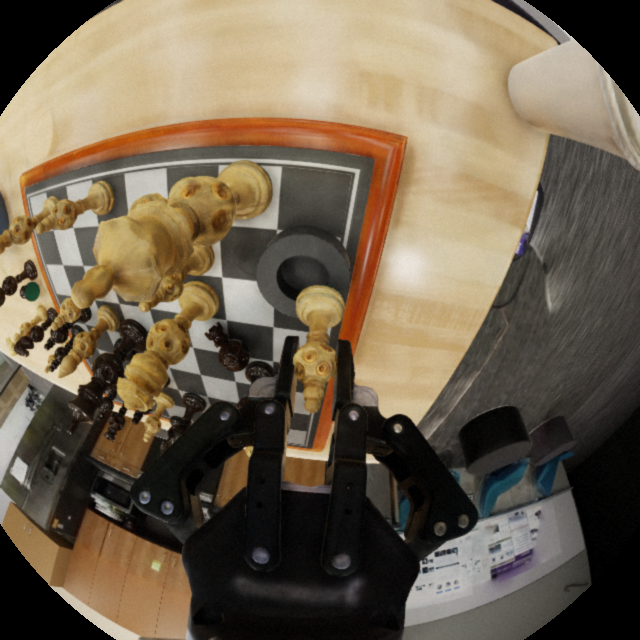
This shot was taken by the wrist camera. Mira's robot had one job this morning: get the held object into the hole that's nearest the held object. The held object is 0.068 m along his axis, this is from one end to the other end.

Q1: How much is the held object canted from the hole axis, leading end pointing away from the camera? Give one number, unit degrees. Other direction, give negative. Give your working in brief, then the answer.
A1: If it were straight, the held object would be seen about 34° from end-on
It's seen about 42° from end-on
Its tail end leans 42 - 34 = 8° away from the camera, so its leading end points towards the camera
Answer: -8
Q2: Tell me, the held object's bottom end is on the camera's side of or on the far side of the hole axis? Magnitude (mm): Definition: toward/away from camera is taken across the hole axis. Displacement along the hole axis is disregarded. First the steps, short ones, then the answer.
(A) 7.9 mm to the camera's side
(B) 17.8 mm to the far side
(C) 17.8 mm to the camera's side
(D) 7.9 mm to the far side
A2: Leading end at (320, 303), hole at (302, 280)
Gap along the axis ≈ 9.7 mm
Pushed straight in, it lands at (321, 294)
Its miss has a component of 11.2 px away from the camera
Scale that way ≈ 1.41 px/mm
Offset = 11.2 / 1.41 = 7.9 mm
Answer: D
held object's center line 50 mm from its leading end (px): (314, 376)
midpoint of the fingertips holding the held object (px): (317, 349)
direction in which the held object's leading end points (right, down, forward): [0.05, -0.72, 0.70]
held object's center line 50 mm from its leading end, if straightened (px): (313, 365)
